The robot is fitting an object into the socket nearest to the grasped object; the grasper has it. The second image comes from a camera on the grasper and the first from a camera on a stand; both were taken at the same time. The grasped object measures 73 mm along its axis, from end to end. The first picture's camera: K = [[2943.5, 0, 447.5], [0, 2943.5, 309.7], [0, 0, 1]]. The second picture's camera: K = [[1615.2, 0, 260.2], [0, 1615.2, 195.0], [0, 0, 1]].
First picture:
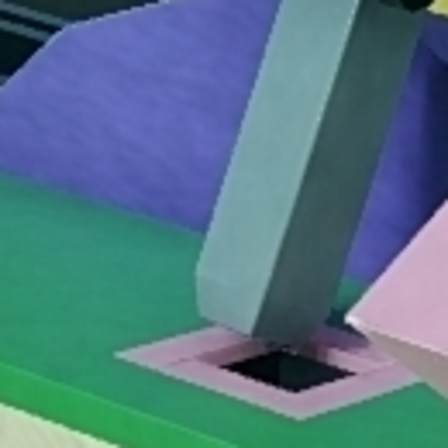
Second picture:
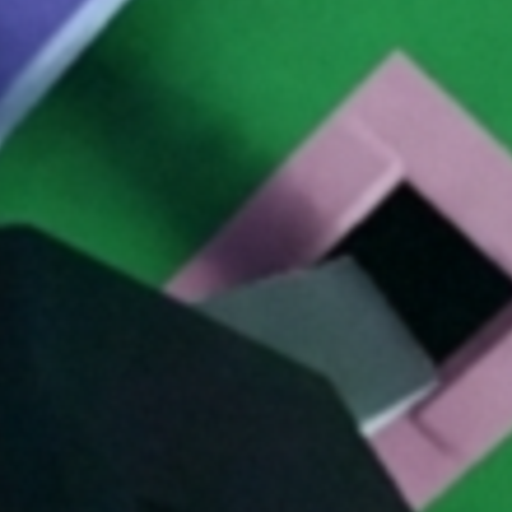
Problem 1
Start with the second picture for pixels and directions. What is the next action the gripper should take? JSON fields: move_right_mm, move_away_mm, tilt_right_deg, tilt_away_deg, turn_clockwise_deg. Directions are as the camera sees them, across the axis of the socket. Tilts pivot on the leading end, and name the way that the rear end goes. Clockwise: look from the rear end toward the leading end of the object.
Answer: {"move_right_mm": 1.8, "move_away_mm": -4.4, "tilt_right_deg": 15, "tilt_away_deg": 11, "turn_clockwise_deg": -5}
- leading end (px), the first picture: [249, 333]
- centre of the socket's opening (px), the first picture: [287, 361]
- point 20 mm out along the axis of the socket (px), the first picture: [301, 161]
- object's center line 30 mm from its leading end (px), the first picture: [344, 39]
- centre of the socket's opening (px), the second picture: [405, 293]
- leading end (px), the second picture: [358, 352]
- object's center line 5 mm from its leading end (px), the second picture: [332, 364]
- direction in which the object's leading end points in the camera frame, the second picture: [0.39, -0.06, 0.92]
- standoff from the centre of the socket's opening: 1.7 mm
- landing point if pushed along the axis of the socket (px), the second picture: [362, 342]
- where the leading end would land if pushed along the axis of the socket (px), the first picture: [248, 350]
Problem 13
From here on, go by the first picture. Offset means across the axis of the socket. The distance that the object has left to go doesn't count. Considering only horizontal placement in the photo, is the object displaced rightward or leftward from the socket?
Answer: It's displaced leftward.
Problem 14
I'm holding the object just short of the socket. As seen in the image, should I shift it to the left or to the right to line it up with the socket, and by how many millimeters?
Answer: To the right, 3.9 mm
